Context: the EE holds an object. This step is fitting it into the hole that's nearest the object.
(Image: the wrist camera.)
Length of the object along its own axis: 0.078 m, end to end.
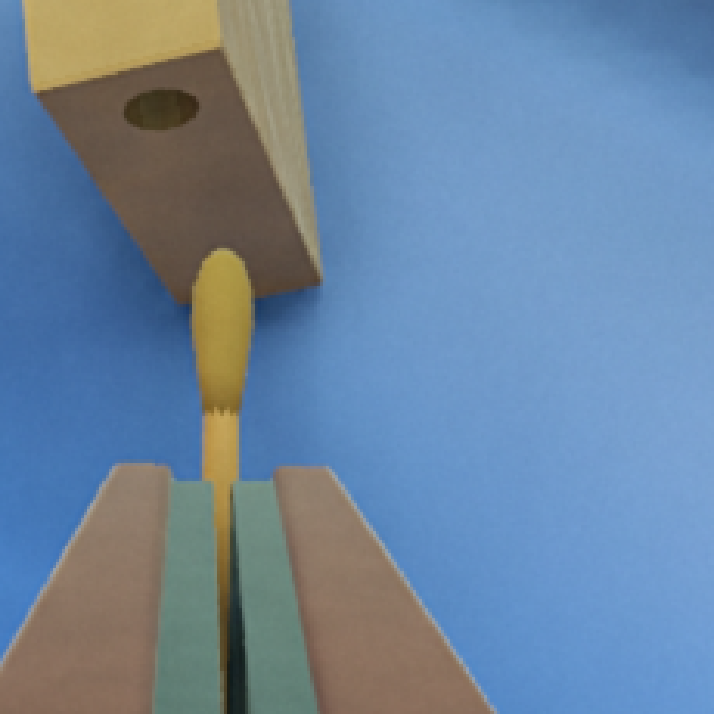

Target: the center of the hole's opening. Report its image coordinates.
[161, 110]

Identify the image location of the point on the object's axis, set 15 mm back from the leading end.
[221, 437]

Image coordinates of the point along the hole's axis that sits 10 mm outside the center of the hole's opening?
[173, 225]

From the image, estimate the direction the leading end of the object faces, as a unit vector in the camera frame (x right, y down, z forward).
[0.01, -0.99, 0.15]

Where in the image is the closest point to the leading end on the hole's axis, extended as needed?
[178, 266]

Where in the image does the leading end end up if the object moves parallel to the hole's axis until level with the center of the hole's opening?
[205, 95]

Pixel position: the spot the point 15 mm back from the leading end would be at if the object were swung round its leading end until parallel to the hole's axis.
[243, 435]

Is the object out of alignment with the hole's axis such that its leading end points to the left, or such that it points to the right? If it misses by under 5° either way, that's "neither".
right

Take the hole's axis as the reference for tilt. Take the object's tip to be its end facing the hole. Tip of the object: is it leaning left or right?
Right.

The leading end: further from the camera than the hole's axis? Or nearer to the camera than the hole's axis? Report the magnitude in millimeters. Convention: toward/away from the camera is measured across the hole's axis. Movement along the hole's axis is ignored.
nearer, 1.4 mm
